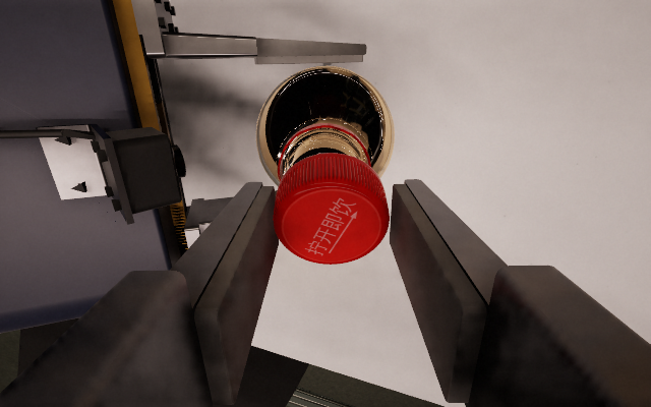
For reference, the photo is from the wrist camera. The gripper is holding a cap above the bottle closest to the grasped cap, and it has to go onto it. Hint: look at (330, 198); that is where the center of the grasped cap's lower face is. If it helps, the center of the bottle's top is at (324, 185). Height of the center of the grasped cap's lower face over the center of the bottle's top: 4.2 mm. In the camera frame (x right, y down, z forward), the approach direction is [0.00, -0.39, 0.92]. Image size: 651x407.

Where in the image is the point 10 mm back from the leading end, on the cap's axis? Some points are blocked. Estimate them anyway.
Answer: (331, 222)
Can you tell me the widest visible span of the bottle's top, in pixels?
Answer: 87 px
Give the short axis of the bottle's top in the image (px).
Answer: 81 px
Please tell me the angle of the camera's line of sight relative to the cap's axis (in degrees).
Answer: 37.7°
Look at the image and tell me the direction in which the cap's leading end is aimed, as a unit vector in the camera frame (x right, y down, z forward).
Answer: [-0.01, -0.62, 0.78]
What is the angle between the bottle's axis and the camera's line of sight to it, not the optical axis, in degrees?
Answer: 19.8°
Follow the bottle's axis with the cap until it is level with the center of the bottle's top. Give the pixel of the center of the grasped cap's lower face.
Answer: (330, 192)
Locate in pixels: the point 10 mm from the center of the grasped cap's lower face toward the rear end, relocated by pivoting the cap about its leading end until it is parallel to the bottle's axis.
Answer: (330, 213)
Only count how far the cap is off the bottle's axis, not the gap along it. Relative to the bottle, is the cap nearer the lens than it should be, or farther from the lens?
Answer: Farther
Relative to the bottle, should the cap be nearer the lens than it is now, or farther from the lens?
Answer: Nearer
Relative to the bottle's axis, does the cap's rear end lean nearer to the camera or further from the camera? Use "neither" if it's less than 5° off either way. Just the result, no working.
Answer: further
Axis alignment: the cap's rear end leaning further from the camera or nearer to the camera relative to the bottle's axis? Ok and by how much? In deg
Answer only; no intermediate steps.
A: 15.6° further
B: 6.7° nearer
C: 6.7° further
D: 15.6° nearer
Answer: A
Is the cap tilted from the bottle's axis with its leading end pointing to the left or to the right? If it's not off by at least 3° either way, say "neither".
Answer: neither
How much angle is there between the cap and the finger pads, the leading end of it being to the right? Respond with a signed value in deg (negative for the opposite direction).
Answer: -0.3
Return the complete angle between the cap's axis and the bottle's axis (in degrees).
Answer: 15.6°
